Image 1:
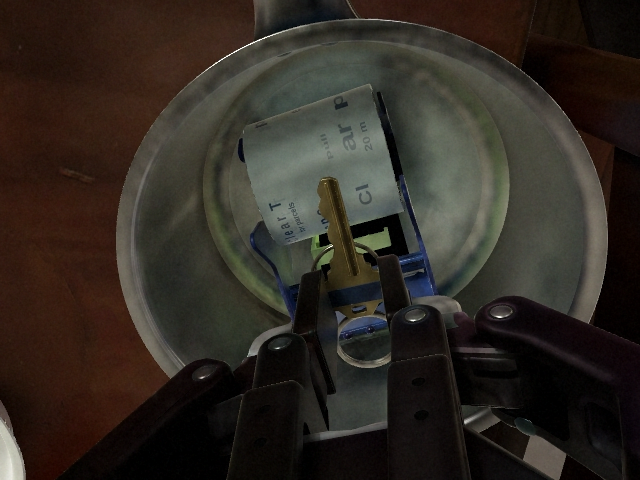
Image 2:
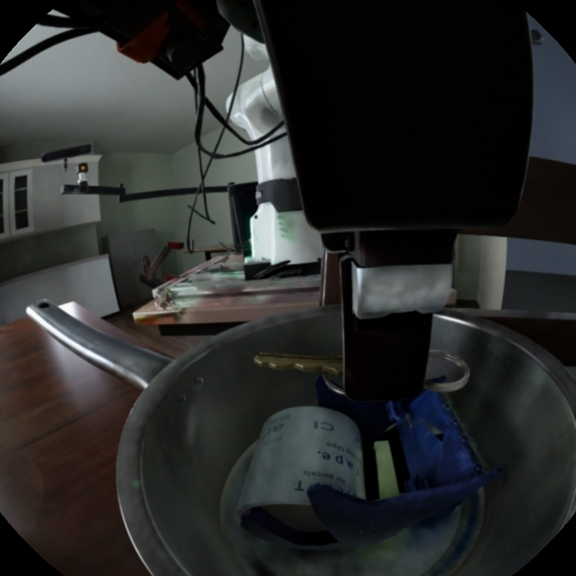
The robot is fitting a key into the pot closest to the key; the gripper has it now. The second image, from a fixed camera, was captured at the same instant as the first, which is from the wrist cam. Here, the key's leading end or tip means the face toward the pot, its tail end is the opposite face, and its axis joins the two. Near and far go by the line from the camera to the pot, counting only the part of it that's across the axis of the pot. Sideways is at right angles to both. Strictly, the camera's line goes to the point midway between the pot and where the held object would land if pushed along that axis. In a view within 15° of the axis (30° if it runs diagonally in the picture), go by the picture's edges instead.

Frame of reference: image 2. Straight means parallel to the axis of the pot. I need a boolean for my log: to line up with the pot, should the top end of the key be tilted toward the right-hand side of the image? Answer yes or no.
no
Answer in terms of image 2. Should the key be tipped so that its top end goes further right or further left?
left
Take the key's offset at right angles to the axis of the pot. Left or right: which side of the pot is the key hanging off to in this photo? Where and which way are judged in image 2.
right
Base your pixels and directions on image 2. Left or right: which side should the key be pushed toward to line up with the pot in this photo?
left
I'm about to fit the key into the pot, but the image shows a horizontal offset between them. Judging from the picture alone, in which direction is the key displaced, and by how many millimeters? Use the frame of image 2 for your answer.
Right, 9 mm.
